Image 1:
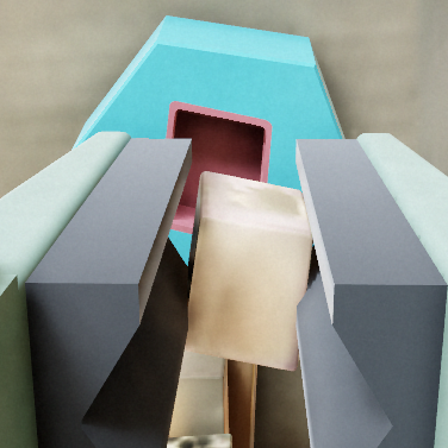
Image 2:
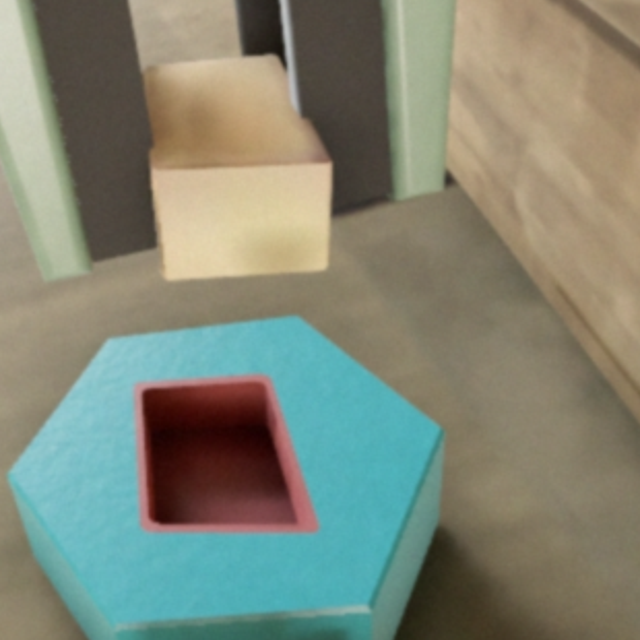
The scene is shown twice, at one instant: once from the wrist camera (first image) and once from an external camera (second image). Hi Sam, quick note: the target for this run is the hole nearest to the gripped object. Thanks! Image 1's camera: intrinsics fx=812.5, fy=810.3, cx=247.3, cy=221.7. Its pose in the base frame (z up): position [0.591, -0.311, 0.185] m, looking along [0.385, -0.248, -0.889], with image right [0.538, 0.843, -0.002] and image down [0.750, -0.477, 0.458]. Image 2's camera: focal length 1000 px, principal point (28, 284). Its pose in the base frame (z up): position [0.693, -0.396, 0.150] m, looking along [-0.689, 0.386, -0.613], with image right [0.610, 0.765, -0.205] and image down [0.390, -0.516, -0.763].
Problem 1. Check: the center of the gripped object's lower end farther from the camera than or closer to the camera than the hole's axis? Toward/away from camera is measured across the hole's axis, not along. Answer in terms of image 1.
closer

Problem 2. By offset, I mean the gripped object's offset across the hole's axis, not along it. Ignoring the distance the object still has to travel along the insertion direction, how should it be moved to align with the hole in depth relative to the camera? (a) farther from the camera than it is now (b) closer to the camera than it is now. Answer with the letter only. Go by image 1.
a

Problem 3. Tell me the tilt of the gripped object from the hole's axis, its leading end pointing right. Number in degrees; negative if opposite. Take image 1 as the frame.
0.3
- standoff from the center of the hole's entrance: 29 mm
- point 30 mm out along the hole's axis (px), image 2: (189, 242)
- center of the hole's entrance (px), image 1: (217, 178)
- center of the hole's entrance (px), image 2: (217, 450)
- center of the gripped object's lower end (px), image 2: (233, 217)
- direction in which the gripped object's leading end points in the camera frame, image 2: [0.21, 0.77, 0.61]
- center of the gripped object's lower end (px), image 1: (247, 247)
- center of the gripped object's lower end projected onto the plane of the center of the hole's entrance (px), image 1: (247, 161)
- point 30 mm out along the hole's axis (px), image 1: (209, 271)
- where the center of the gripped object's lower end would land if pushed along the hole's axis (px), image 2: (253, 421)
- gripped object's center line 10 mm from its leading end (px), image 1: (246, 287)
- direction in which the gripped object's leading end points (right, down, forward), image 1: [0.01, -0.45, 0.89]

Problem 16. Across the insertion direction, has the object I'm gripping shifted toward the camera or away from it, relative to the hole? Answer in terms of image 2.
It has shifted away from the camera.

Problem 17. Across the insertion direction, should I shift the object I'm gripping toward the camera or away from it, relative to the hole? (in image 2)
I should shift it toward the camera.
